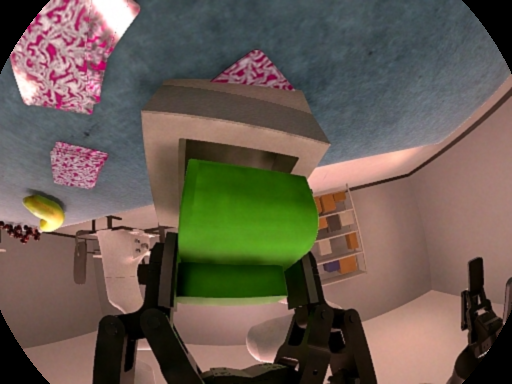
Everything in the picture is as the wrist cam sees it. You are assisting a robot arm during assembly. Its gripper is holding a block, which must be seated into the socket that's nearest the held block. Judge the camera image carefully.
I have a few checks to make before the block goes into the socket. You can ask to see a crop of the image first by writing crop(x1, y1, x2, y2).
crop(130, 100, 390, 360)
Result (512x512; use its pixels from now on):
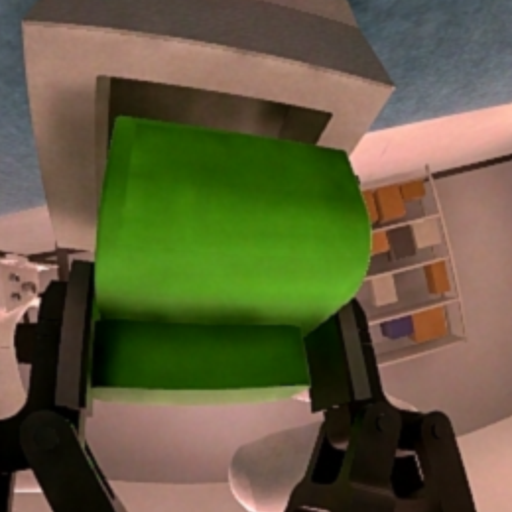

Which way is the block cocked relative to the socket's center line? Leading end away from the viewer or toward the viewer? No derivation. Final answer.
Away

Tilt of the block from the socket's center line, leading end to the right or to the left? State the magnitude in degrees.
0 degrees

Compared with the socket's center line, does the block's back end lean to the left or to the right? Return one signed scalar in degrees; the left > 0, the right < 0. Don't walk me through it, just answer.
0

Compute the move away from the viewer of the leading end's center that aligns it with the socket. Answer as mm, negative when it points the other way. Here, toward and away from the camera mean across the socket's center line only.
-3.7

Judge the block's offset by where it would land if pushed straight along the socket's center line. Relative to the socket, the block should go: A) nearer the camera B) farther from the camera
A

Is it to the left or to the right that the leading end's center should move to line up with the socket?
Left

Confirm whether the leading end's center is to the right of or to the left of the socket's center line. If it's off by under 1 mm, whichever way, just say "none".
Right
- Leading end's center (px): (212, 207)
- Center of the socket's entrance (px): (197, 174)
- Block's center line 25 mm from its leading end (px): (216, 282)
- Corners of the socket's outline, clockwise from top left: (96, 74), (334, 113), (261, 236), (97, 221)
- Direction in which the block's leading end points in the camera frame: [-0.10, -0.75, 0.65]
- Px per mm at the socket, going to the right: 3.2
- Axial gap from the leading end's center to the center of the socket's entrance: 10.1 mm
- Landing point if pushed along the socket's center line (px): (211, 181)
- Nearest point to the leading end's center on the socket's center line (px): (197, 201)
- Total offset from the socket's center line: 5.8 mm
